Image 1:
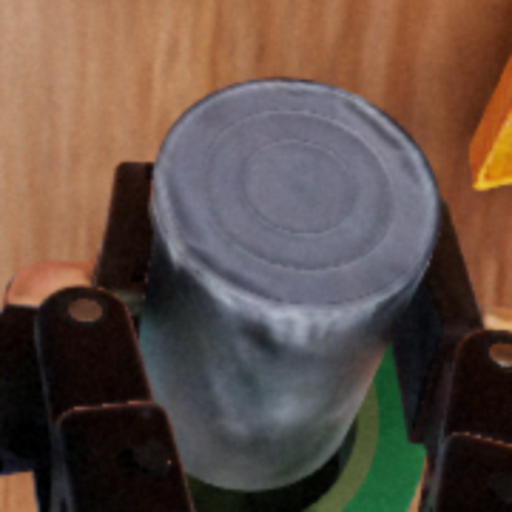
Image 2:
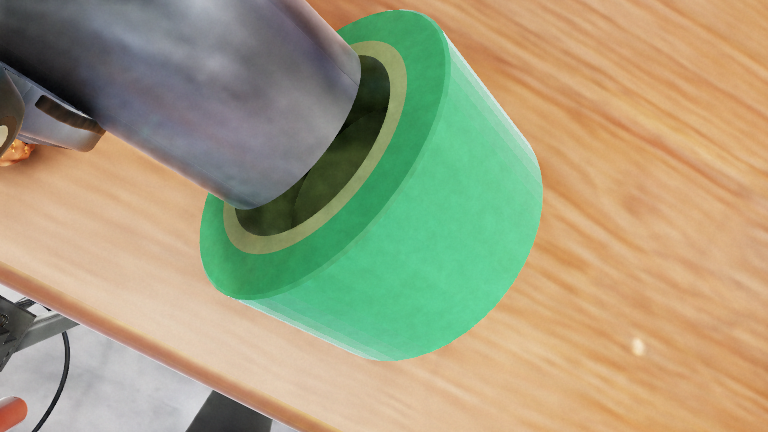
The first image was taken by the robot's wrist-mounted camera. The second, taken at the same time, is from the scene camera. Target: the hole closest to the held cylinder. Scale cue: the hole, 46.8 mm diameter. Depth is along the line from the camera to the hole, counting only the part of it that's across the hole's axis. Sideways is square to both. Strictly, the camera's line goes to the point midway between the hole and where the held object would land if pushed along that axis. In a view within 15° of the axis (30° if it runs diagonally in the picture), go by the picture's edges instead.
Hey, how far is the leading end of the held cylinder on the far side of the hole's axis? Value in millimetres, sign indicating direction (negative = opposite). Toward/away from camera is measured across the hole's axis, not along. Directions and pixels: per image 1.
3

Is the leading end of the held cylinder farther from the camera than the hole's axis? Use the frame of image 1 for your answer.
yes

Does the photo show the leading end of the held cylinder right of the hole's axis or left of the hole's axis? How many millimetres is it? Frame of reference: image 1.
0 mm

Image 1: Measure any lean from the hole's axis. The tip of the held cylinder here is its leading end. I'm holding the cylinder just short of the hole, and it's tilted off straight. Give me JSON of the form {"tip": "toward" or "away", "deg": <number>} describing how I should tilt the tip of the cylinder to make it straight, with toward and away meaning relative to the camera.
{"tip": "away", "deg": 2}

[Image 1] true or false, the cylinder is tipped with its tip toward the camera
true

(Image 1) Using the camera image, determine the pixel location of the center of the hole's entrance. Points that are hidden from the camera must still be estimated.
x=236, y=401

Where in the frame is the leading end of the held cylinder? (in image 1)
x=243, y=379

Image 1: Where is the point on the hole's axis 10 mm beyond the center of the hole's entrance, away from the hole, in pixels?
x=242, y=378

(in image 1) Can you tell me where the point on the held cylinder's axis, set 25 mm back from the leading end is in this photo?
x=263, y=311

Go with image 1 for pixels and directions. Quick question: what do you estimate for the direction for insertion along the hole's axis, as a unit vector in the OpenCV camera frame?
[-0.13, 0.62, 0.77]

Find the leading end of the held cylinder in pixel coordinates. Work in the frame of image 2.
x=287, y=124

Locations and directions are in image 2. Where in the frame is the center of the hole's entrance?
x=305, y=140

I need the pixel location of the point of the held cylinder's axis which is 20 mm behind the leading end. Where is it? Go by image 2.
x=210, y=63

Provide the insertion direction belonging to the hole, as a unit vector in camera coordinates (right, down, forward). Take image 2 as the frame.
[0.61, 0.47, 0.63]

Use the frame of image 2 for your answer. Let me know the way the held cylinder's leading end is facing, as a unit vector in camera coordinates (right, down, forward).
[0.63, 0.48, 0.61]

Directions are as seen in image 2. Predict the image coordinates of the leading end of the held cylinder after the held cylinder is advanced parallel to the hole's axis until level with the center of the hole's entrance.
x=302, y=136

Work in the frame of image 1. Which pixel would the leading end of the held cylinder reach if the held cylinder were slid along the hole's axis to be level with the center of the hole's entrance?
x=240, y=389
